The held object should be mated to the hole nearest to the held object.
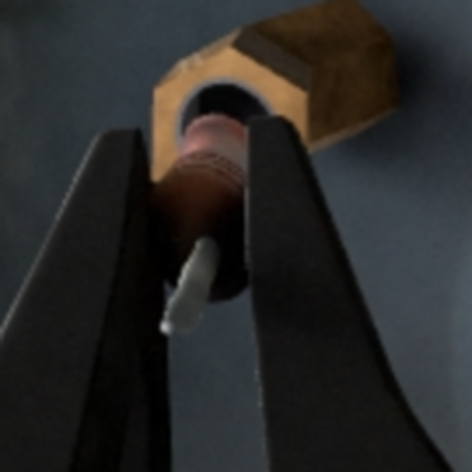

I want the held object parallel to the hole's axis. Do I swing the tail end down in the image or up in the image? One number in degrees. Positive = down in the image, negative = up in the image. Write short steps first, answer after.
Leading end at (221, 159)
50 mm back along its center line: (215, 192)
If it were straight, that would be at (190, 235)
The difference has a component of 43.7 px up in the image
At about 10.6 px/mm, that's 43.7 / 10.6 = 4.1 mm
Its tail end leans asin(4.1 / 50) = 5° that way, so its leading end points down in the image
Final answer: 5

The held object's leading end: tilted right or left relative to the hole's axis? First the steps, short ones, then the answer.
Leading end at (221, 159)
50 mm back along its center line: (215, 192)
If it were straight, that would be at (190, 235)
The difference has a component of 24.8 px right
At about 10.36 px/mm, that's 24.8 / 10.36 = 2.4 mm
Its tail end leans asin(2.4 / 50) = 3° that way, so its leading end points left
Final answer: left
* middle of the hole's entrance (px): (229, 136)
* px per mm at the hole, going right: 7.2

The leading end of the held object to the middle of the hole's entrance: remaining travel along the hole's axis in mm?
Unclear when looking along the axis: about 4 to 29 mm. A side view would help.
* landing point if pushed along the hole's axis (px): (230, 138)
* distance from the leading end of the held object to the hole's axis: 0.3 mm
